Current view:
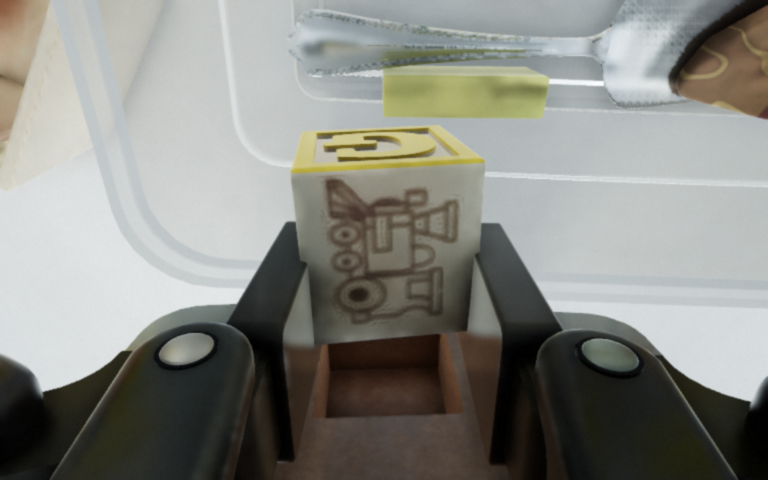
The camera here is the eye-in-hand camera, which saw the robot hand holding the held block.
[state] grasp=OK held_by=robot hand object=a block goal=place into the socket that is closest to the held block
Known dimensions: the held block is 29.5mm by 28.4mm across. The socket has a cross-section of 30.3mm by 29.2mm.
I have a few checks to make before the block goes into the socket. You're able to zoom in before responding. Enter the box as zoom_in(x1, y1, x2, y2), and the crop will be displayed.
zoom_in(140, 70, 550, 480)
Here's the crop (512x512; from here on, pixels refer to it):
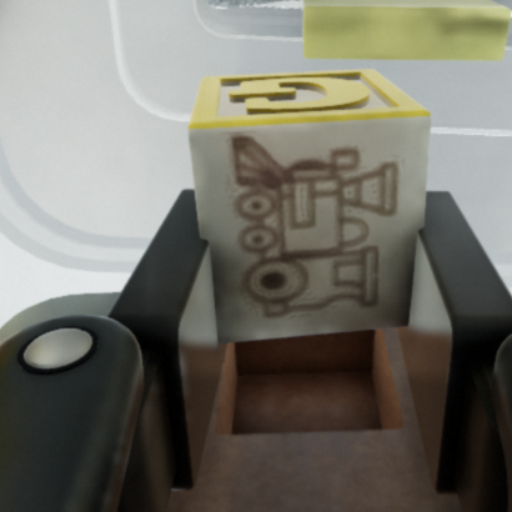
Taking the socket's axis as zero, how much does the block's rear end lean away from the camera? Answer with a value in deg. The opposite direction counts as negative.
4.3
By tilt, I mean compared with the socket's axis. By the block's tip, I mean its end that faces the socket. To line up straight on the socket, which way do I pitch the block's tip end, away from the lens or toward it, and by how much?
Away from the lens, 4.3°
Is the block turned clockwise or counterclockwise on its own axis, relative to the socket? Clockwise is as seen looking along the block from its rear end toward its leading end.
Counterclockwise
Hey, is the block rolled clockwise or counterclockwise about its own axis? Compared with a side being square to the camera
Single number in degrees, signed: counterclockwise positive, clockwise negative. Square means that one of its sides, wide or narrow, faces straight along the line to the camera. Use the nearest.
5.8
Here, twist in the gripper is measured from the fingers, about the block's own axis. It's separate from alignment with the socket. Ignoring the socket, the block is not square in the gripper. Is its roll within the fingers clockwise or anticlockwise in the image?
Anticlockwise
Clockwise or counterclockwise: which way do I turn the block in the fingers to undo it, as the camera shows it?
clockwise
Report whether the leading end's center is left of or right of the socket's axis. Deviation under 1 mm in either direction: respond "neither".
neither
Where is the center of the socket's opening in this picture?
(306, 360)
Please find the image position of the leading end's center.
(304, 280)
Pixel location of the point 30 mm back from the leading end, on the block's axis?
(299, 94)
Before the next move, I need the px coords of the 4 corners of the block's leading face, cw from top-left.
(218, 244), (370, 233), (418, 327), (212, 347)
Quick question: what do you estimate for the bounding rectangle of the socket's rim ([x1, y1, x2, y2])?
[214, 304, 405, 435]
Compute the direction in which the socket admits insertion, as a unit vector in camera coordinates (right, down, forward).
[0.01, 0.88, 0.48]
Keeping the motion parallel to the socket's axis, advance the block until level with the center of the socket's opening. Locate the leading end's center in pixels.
(305, 362)
